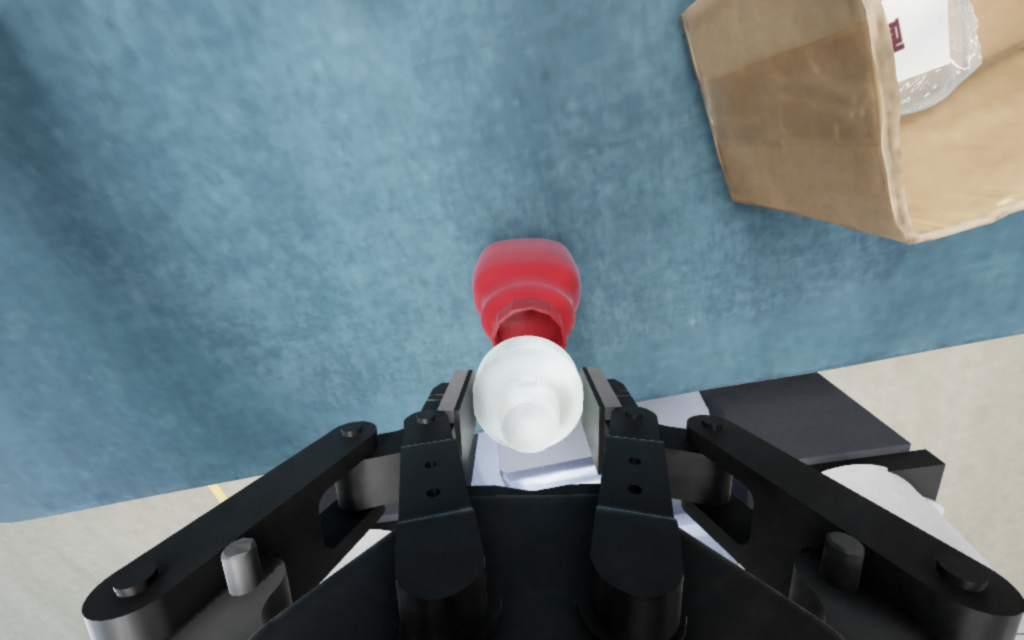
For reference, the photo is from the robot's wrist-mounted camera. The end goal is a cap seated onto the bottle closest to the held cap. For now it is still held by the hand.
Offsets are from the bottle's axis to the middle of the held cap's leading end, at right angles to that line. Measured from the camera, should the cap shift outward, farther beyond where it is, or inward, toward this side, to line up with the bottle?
Inward
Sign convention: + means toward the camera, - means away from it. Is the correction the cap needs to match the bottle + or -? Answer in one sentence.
The correction is +.
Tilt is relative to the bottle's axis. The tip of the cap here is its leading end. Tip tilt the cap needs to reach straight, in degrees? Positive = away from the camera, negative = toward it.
-10°
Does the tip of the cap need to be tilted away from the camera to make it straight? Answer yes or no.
no
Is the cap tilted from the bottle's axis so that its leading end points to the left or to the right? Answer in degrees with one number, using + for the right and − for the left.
0
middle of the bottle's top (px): (529, 341)
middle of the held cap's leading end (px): (527, 385)
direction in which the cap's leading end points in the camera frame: [0.02, -0.23, 0.97]
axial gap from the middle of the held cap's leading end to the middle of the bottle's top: 34.2 mm
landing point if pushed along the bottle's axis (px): (525, 346)
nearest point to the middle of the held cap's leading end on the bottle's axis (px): (531, 379)
